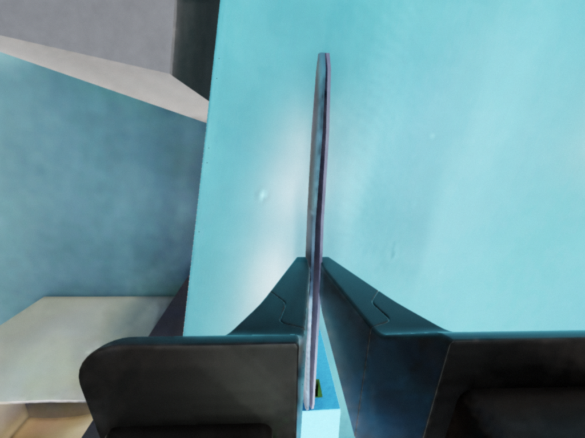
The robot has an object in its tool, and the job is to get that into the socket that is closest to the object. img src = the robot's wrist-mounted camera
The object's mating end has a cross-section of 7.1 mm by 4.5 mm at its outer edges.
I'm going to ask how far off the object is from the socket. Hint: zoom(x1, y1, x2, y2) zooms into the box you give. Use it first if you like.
zoom(260, 338, 360, 438)
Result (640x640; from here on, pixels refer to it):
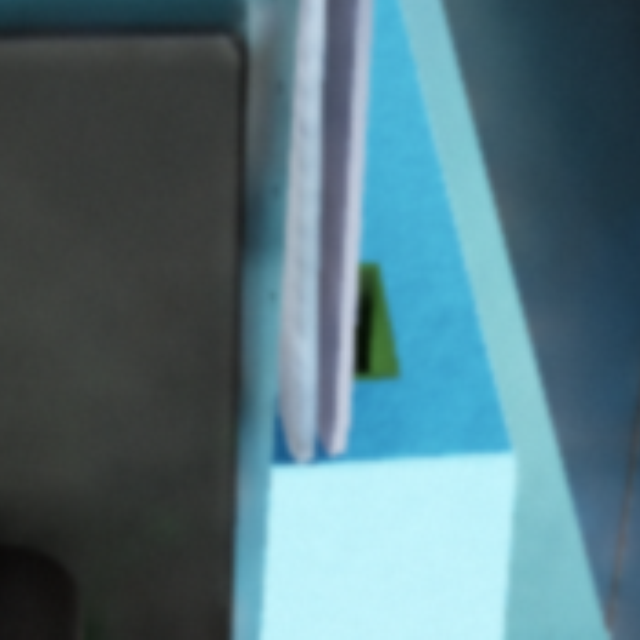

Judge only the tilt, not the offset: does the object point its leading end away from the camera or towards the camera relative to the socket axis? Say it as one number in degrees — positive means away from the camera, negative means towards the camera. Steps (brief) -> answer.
If it were straight, the object would be seen about 39° from end-on
It's seen about 35° from end-on
Its back end leans 39 - 35 = 4° towards the camera, so its leading end points away from the camera
Answer: 4

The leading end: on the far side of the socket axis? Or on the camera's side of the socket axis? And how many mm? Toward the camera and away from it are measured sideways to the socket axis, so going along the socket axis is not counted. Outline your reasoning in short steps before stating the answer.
Leading end at (309, 426), socket at (342, 320)
Gap along the axis ≈ 0.4 mm
Pushed straight in, it lands at (309, 430)
Its miss has a component of 113.0 px towards the camera
Scale that way ≈ 11.36 px/mm
Offset = 113.0 / 11.36 = 9.9 mm
Answer: 9.9 mm to the camera's side

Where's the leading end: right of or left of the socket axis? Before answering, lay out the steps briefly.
Leading end at (309, 426), socket at (342, 320)
Gap along the axis ≈ 0.4 mm
Pushed straight in, it lands at (309, 430)
Its miss has a component of 29.2 px left
Scale that way ≈ 12.43 px/mm
Offset = 29.2 / 12.43 = 2.3 mm
Answer: Left

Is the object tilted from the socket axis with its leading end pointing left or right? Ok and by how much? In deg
0°

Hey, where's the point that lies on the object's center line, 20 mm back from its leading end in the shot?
(317, 236)

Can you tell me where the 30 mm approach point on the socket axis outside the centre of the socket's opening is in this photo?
(354, 20)

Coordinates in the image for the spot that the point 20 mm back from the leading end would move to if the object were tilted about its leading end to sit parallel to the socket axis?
(316, 220)

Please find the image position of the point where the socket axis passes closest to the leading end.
(342, 316)
